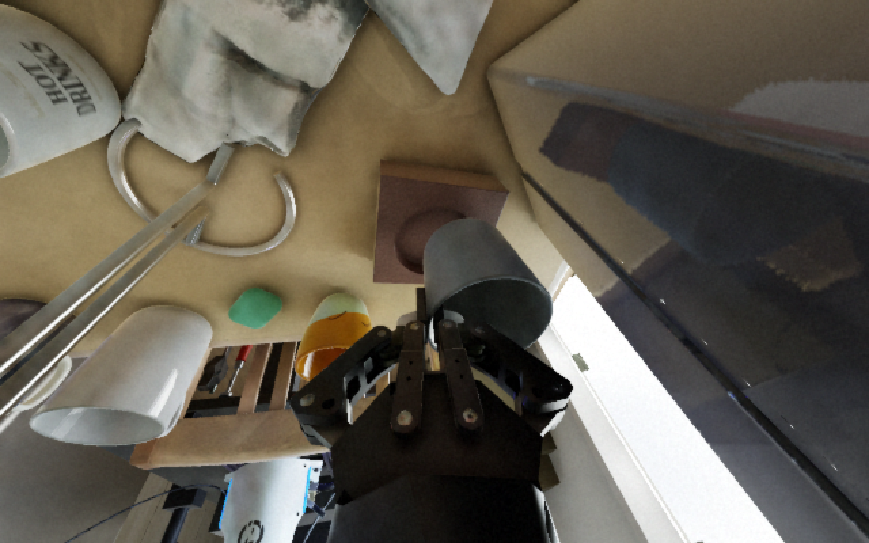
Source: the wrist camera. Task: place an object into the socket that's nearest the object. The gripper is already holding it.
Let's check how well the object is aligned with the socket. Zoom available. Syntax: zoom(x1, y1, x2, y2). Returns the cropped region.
zoom(340, 90, 580, 330)
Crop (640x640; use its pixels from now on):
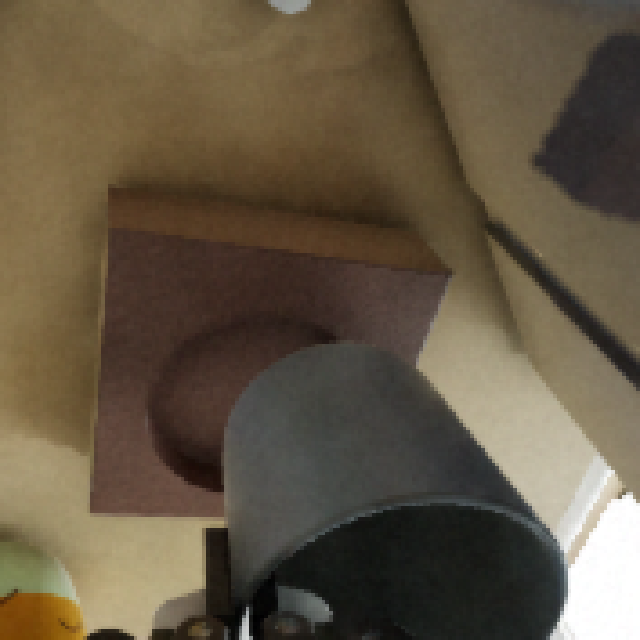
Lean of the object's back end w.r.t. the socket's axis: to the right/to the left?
left
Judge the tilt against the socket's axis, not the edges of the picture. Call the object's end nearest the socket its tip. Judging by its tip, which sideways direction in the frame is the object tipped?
Right
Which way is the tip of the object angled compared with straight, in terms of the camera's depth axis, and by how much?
Away from the camera, 5°
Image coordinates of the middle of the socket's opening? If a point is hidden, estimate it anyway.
(255, 412)
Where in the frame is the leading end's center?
(331, 440)
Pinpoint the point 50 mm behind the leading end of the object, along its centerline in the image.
(365, 531)
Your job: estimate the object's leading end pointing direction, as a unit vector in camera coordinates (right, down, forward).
[-0.11, -0.60, 0.79]
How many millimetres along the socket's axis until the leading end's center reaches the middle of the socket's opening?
29.0 mm
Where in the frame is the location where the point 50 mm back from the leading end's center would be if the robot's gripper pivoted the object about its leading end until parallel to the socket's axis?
(373, 538)
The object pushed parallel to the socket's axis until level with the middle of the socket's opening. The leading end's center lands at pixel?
(312, 395)
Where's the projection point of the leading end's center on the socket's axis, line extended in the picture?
(269, 459)
